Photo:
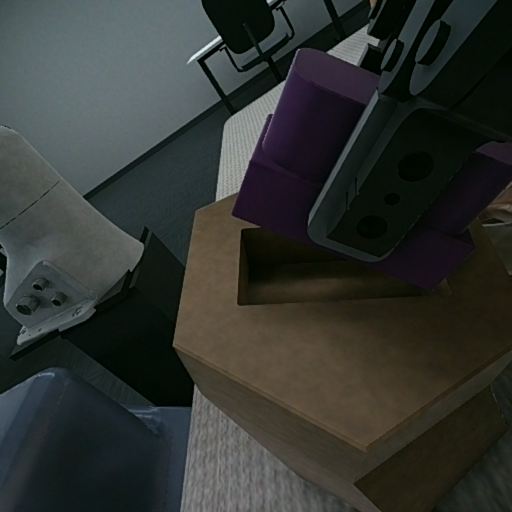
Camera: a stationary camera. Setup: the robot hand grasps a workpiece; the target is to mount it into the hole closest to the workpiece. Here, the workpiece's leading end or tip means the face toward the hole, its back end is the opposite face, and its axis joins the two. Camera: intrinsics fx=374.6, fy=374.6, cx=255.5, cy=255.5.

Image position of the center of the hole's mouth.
(334, 257)
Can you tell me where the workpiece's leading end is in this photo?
(335, 222)
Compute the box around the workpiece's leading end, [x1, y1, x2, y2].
[230, 162, 433, 291]
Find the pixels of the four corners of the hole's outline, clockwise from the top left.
(240, 228), (420, 215), (452, 294), (236, 306)
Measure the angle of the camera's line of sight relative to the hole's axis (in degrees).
40°
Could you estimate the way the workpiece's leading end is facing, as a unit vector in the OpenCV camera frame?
[-0.31, 0.67, 0.67]
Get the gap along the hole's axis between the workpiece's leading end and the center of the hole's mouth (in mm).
17.7 mm
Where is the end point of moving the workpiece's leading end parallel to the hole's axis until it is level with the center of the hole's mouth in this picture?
(333, 258)
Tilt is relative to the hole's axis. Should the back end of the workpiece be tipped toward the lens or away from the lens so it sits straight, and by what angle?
Toward the lens, 9°
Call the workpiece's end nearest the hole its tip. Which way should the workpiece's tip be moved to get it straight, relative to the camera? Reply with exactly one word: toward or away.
away
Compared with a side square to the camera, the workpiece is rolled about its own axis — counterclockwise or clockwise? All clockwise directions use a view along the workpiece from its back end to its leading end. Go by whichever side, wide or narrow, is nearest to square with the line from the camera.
Counterclockwise
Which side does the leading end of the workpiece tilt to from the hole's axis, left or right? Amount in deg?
Left, 23°
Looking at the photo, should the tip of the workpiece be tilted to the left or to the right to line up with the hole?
To the right.
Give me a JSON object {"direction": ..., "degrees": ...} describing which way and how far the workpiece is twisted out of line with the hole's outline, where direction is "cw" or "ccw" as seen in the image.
{"direction": "cw", "degrees": 10}
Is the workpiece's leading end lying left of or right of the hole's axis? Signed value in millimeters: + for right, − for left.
-0.5
